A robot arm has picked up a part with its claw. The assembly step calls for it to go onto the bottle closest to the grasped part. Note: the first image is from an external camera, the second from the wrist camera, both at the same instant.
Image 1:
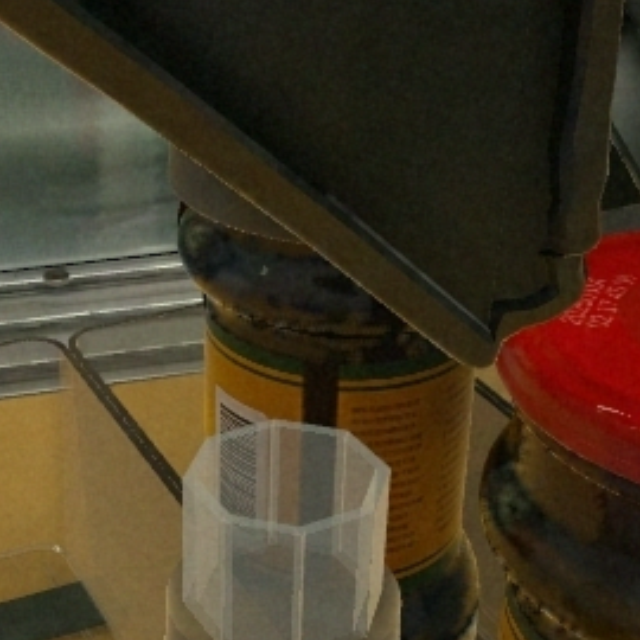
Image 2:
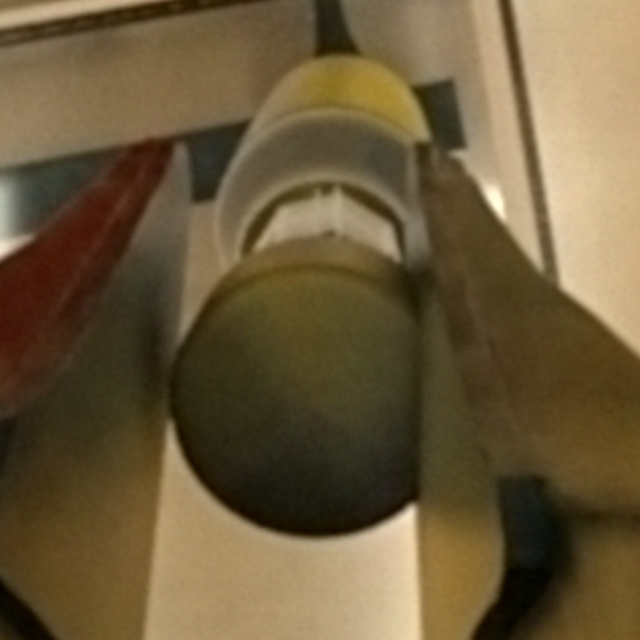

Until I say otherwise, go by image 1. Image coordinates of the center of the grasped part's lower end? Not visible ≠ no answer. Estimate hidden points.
(314, 188)
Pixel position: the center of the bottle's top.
(287, 473)
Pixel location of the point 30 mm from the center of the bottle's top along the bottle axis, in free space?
(296, 200)
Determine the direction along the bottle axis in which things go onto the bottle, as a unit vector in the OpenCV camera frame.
[-0.02, 0.88, 0.47]
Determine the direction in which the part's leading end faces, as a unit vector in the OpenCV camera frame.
[-0.09, 0.89, 0.45]
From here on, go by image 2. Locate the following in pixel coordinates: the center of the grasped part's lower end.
(319, 360)
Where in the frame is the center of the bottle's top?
(324, 297)
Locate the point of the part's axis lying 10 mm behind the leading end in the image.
(316, 384)
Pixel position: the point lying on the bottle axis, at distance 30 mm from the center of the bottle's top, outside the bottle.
(316, 371)
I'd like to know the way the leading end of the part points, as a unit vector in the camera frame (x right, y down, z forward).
[-0.05, 0.03, 1.00]
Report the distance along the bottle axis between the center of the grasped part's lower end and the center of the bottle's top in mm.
31.2 mm
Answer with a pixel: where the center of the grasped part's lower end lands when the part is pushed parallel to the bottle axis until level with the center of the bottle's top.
(327, 285)
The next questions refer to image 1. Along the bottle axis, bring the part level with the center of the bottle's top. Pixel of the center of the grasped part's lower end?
(304, 473)
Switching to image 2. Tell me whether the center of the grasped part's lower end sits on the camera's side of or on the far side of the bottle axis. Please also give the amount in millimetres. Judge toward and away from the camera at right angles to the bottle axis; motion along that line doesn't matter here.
1.7 mm to the camera's side
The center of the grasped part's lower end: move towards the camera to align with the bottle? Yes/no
no
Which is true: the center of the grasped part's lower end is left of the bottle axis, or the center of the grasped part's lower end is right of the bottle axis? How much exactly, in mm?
0.2 mm right
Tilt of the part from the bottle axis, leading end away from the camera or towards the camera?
away
